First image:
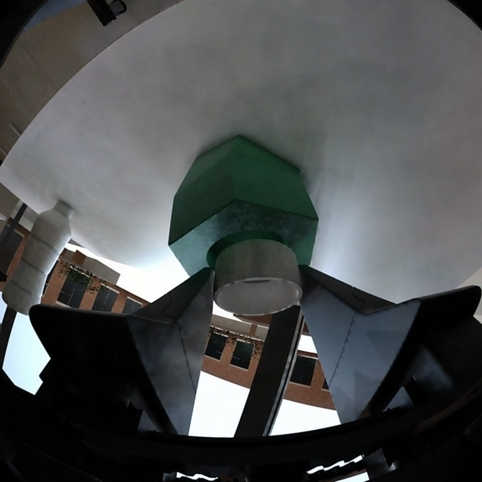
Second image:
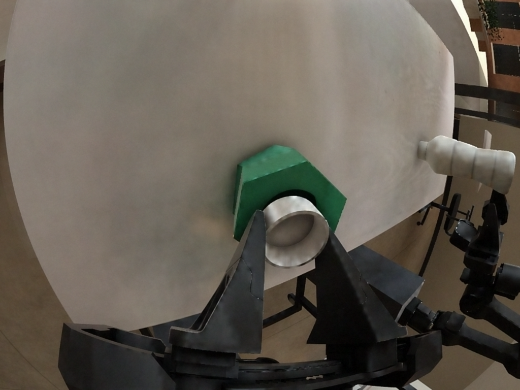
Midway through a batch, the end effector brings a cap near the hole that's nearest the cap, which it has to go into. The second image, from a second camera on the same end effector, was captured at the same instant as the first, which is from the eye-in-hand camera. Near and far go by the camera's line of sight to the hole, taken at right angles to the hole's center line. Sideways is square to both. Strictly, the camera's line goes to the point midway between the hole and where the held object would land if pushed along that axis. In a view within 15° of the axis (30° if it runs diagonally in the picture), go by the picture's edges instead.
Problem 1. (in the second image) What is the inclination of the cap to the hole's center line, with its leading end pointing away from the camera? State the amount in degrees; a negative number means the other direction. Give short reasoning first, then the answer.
Leading end at (286, 222)
10 mm back along its center line: (291, 232)
If it were straight, that would be at (289, 231)
The difference has a component of 1.1 px away from the camera
At about 1.44 px/mm, that's 1.1 / 1.44 = 0.8 mm
Its back end leans asin(0.8 / 10) = 5° that way, so its leading end points towards the camera
Answer: -5
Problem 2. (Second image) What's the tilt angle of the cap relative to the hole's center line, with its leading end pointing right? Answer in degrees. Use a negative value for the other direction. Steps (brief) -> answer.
Leading end at (286, 222)
10 mm back along its center line: (291, 232)
If it were straight, that would be at (289, 231)
The difference has a component of 0.9 px right
At about 1.77 px/mm, that's 0.9 / 1.77 = 0.5 mm
Its back end leans asin(0.5 / 10) = 3° that way, so its leading end points left
Answer: -3
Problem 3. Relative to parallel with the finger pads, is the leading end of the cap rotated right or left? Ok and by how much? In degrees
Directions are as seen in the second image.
Left, 1°
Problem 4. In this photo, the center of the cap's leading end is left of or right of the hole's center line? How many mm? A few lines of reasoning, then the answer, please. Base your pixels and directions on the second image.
Leading end at (286, 222), hole at (291, 219)
Gap along the axis ≈ 3.9 mm
Pushed straight in, it lands at (285, 219)
Its miss has a component of 5.3 px left
Scale that way ≈ 1.61 px/mm
Offset = 5.3 / 1.61 = 3.3 mm
Answer: Left, 3.3 mm
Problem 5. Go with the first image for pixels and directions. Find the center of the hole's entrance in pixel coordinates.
(248, 257)
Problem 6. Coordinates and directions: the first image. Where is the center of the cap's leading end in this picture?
(256, 262)
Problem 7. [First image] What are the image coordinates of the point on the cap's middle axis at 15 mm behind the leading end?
(257, 290)
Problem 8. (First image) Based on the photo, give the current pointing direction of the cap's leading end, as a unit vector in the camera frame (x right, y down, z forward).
[-0.01, -0.78, 0.62]
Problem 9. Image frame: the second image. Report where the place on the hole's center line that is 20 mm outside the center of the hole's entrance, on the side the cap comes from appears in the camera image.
(298, 237)
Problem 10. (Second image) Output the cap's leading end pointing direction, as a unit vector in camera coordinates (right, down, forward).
[-0.16, -0.43, 0.89]
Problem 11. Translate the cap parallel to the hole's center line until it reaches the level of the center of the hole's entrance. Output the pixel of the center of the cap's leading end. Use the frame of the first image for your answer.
(255, 255)
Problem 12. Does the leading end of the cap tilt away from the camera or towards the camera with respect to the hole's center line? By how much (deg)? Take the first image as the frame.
Away, 2°
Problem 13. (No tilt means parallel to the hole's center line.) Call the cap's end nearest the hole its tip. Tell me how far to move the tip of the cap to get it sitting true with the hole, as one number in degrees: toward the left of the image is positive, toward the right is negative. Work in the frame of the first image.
5°
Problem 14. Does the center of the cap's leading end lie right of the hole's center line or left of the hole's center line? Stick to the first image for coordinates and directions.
Right
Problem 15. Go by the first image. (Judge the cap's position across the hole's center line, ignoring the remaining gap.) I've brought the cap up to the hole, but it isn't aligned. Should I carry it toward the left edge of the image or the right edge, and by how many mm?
The left edge, 3.5 mm
